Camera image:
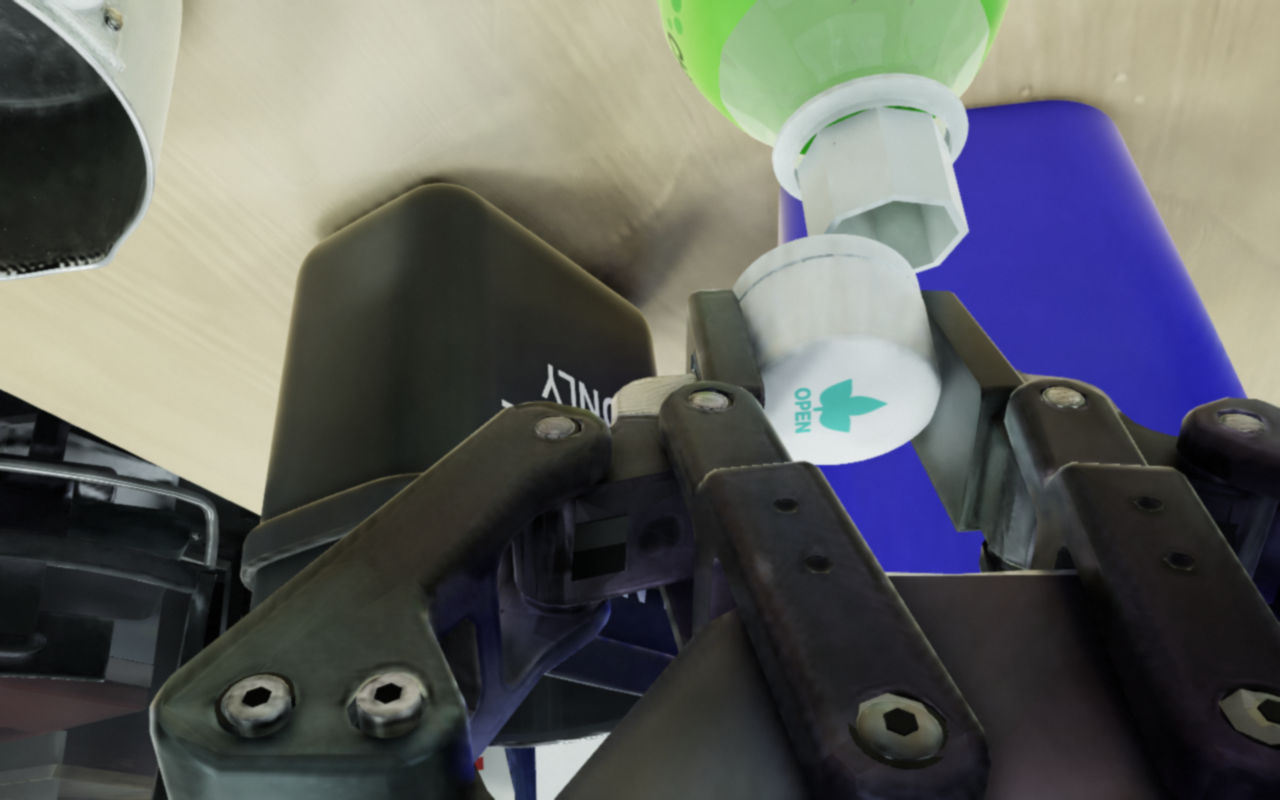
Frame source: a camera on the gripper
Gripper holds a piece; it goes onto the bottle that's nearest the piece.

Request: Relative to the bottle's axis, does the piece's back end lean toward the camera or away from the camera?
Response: Toward
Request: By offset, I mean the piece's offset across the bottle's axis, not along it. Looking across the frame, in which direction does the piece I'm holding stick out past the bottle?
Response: To the left.
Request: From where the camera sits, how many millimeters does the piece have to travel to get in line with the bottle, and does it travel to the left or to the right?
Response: 11.8 mm, to the right
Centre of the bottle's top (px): (888, 242)
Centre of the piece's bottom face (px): (822, 304)
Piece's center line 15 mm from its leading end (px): (833, 377)
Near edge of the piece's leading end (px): (806, 235)
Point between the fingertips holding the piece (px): (815, 346)
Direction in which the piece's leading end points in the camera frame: [0.00, -0.78, 0.63]
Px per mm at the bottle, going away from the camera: 3.5
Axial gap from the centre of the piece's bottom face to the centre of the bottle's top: 9.2 mm
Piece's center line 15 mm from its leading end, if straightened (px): (836, 389)
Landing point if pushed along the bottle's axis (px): (814, 255)
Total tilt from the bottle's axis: 13 degrees
